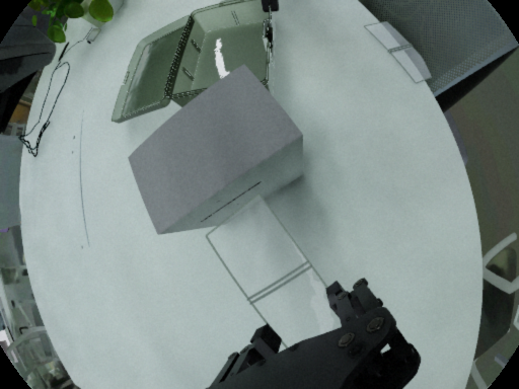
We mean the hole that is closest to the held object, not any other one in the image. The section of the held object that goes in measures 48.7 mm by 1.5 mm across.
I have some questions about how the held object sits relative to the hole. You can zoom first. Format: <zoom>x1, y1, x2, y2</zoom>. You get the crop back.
<zoom>120, 140, 350, 370</zoom>
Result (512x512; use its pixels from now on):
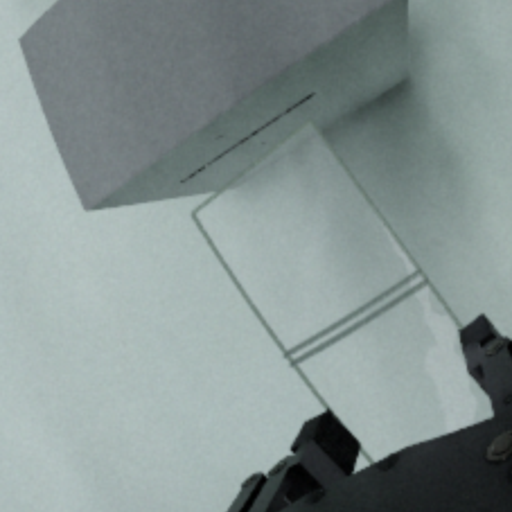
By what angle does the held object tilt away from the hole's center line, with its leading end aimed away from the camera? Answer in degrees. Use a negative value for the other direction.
+4
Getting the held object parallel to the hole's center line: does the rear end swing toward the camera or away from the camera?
Away
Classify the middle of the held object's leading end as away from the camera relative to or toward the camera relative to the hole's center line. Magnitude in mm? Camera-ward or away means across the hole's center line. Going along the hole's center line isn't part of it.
Hard to tell from this view: somewhere between 8 mm toward and 6 mm away. A closer look or another angle would help.
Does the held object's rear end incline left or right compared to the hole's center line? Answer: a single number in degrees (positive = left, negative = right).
-3
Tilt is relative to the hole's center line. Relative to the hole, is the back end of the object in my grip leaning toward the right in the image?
Yes
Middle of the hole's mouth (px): (244, 139)
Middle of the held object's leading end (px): (247, 168)
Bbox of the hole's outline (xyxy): [179, 92, 315, 182]
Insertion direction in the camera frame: [-0.52, -0.84, 0.18]
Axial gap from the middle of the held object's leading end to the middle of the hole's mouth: 8 mm
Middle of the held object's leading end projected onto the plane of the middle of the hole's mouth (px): (234, 146)
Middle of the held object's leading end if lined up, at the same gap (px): (257, 162)
